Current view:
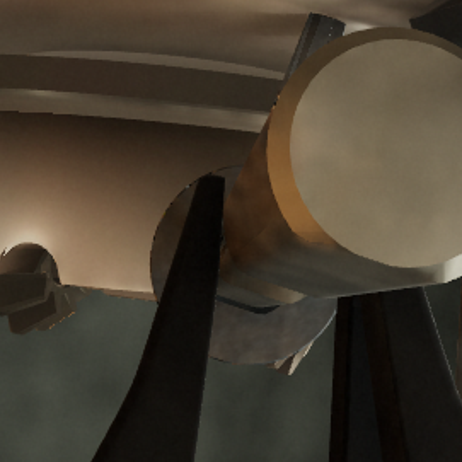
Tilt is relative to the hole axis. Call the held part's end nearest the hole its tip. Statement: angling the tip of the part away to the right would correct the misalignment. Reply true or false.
true
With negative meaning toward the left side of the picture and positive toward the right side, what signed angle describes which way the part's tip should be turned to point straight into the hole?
+10°
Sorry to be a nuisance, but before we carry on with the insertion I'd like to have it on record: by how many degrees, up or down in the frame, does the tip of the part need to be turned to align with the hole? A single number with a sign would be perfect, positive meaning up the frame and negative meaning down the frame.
+7°
